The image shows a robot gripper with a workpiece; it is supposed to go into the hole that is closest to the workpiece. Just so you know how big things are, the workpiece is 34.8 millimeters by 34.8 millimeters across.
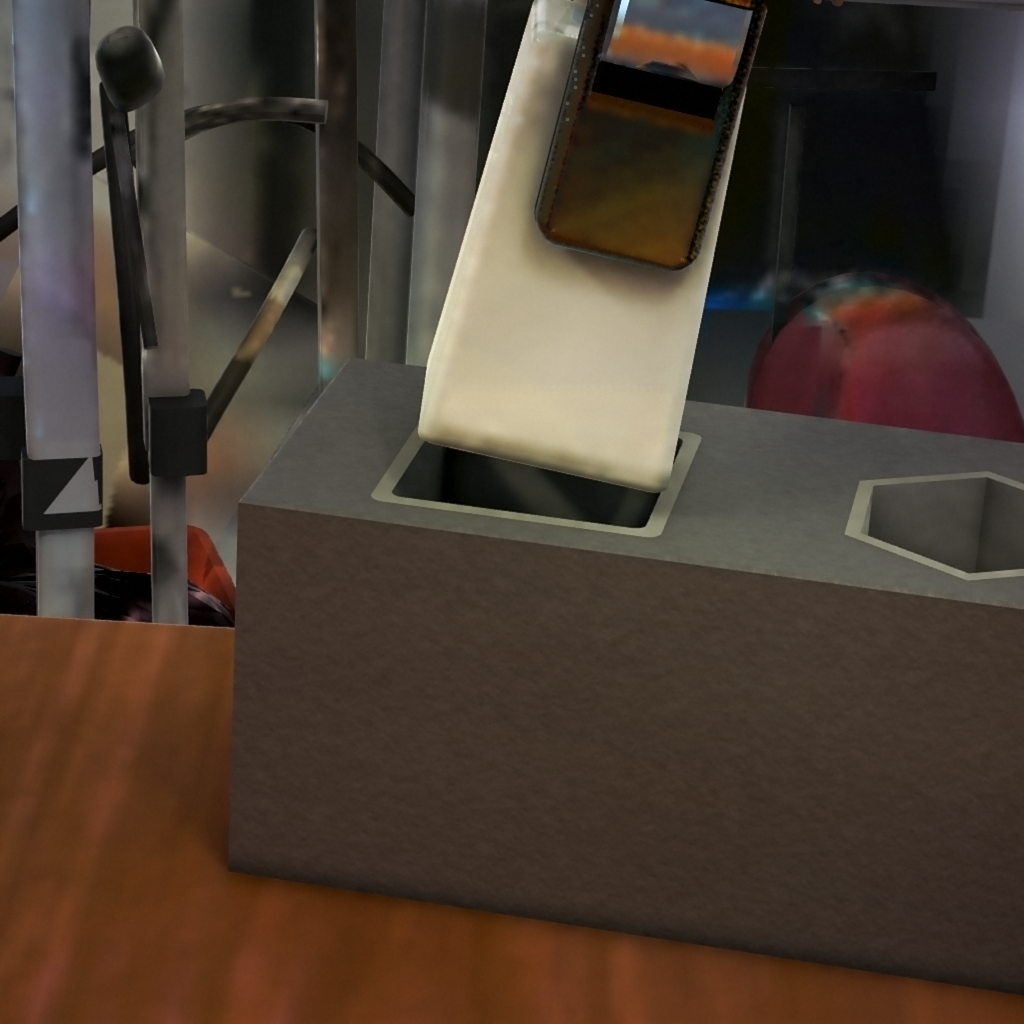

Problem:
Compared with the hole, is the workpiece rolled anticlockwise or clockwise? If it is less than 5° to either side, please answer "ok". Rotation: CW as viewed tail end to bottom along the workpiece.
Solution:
Anticlockwise
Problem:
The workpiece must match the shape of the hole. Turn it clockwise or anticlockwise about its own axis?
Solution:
Clockwise
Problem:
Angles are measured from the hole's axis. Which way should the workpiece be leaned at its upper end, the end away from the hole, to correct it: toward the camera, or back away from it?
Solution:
Toward the camera
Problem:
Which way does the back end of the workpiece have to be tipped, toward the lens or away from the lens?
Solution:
Toward the lens
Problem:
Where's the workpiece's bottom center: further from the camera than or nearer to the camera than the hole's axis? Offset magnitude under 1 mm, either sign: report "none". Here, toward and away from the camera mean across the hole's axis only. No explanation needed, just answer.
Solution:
none
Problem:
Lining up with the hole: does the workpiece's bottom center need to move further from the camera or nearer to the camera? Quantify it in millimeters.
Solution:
0 mm
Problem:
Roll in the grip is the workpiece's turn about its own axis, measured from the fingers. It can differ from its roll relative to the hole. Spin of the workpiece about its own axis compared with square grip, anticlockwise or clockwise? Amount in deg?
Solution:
Clockwise, 1°
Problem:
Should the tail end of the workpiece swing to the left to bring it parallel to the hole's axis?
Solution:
Yes
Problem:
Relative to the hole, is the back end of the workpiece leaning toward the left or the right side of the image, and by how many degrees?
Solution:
Toward the right side, 9 degrees
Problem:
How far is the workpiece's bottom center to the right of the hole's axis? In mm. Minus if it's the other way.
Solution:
0
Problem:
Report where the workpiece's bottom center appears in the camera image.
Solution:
(542, 430)
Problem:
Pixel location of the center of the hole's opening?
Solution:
(541, 465)
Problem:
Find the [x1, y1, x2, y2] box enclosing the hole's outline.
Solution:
[389, 407, 684, 529]
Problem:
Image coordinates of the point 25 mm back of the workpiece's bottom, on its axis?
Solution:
(583, 262)
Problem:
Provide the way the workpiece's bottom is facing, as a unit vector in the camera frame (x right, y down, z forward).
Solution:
[-0.22, 0.92, 0.33]
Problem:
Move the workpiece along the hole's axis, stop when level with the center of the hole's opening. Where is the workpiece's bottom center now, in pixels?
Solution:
(540, 464)
